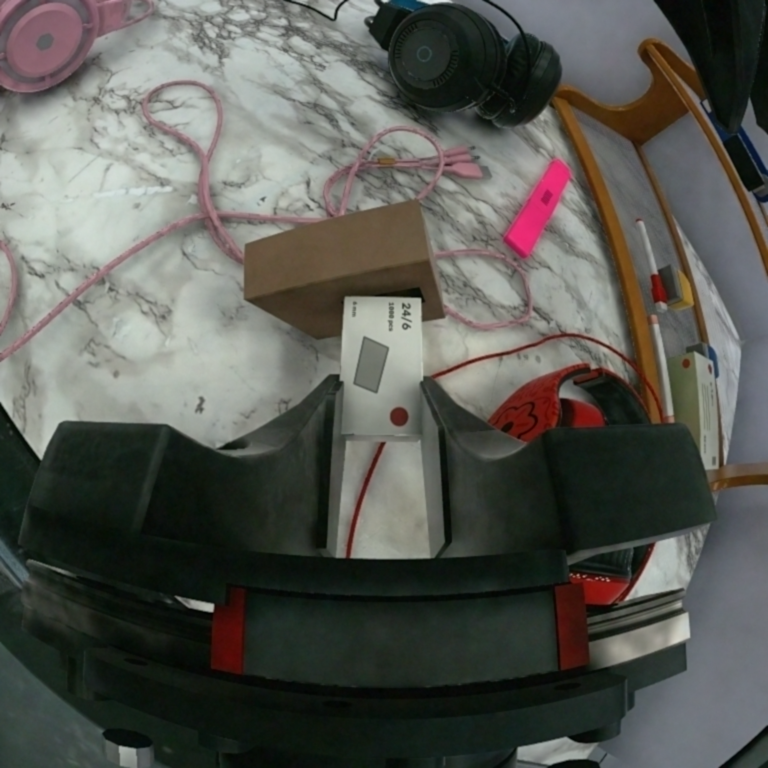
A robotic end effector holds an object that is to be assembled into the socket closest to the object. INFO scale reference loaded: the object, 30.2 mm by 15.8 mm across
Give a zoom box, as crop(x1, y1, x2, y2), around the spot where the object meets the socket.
crop(220, 160, 530, 470)
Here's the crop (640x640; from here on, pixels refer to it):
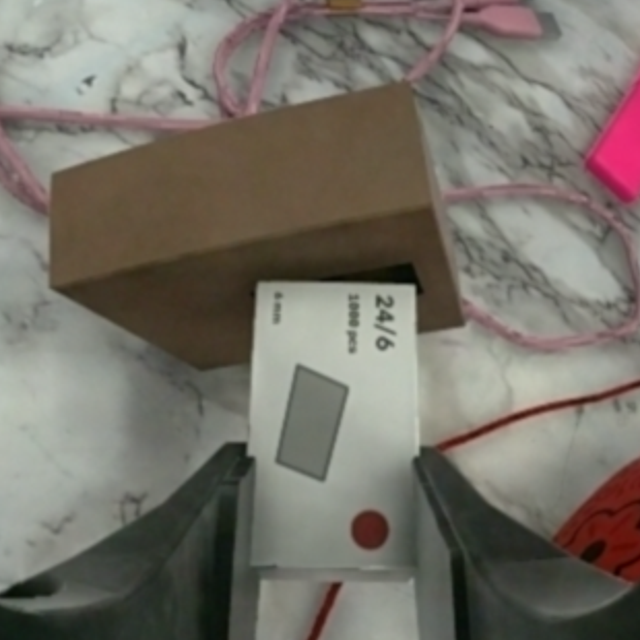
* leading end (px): (335, 301)
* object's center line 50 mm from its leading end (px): (330, 549)
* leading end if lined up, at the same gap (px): (342, 317)
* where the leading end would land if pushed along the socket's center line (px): (332, 275)

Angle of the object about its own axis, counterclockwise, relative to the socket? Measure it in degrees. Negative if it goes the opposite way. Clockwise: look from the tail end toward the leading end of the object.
-15

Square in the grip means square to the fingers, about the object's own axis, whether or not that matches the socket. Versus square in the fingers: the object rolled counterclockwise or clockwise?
clockwise

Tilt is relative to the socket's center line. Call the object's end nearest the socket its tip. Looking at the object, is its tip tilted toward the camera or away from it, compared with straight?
away

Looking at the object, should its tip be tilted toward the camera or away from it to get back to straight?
toward

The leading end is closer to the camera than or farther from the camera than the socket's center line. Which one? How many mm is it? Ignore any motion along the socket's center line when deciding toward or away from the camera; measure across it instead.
closer, 10.5 mm

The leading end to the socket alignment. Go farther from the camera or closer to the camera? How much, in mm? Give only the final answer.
farther, 10.5 mm

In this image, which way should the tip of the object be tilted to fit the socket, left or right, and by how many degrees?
Left, 7 degrees

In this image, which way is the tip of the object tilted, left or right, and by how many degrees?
Right, 7 degrees
